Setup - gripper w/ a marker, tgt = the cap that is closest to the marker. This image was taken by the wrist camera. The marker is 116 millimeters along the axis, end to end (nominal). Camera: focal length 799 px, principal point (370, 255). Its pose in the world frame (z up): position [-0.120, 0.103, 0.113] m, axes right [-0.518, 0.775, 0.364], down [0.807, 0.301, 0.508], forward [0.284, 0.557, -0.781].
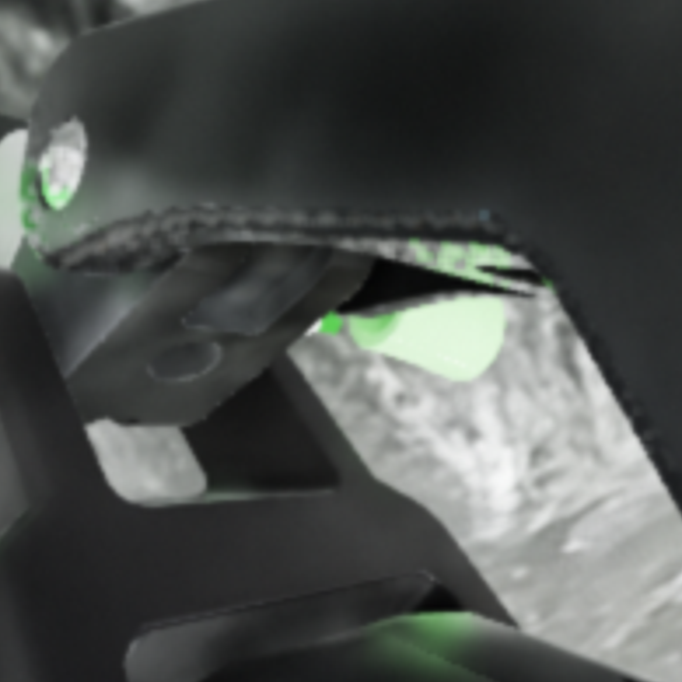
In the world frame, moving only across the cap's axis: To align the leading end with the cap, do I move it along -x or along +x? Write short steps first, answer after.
Move toward the bottom of the picture ≈ -5.9 mm, along [0.91, 0.00, 0.42]
Move to the far side ≈ 2.4 mm, along [0.42, 0.01, -0.91]
x: -5.9 × 0.91 + 2.4 × 0.42 = -4.4 mm
=> -x
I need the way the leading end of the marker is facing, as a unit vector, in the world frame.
[-0.01, 0.98, -0.18]
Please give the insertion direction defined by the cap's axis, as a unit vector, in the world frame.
[0.00, 1.00, 0.01]
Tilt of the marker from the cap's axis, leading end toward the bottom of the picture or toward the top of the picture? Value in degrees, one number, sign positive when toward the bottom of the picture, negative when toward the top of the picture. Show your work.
Leading end at (335, 322)
10 mm back along its center line: (288, 313)
If it were straight, that would be at (284, 306)
The difference has a component of 5.6 px toward the bottom of the picture
At about 6.42 px/mm, that's 5.6 / 6.42 = 0.9 mm
Its back end leans asin(0.9 / 10) = 5° that way, so its leading end points toward the top of the picture
=> -5
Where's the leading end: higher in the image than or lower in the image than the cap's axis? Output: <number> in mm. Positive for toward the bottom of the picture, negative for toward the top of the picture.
5.9
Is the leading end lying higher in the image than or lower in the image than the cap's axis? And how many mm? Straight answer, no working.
lower, 5.9 mm
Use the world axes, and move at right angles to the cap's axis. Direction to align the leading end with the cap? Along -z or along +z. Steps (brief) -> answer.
Move toward the bottom of the picture ≈ -5.9 mm, along [0.91, 0.00, 0.42]
Move to the far side ≈ 2.4 mm, along [0.42, 0.01, -0.91]
z: -5.9 × 0.42 + 2.4 × -0.91 = -4.7 mm
=> -z
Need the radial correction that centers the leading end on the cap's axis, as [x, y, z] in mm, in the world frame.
[-4.3, 0.0, -4.7]
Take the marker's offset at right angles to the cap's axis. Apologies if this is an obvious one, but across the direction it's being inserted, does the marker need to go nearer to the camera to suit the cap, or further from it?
further
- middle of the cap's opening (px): (377, 299)
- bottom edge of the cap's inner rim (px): (365, 335)
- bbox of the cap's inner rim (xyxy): [354, 264, 401, 335]
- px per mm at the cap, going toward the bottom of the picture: 5.8
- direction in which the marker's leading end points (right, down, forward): [0.70, 0.20, 0.69]
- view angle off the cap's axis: 55°
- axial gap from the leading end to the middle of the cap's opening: 8.2 mm
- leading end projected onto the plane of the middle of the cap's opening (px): (374, 335)
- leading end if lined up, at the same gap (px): (339, 286)
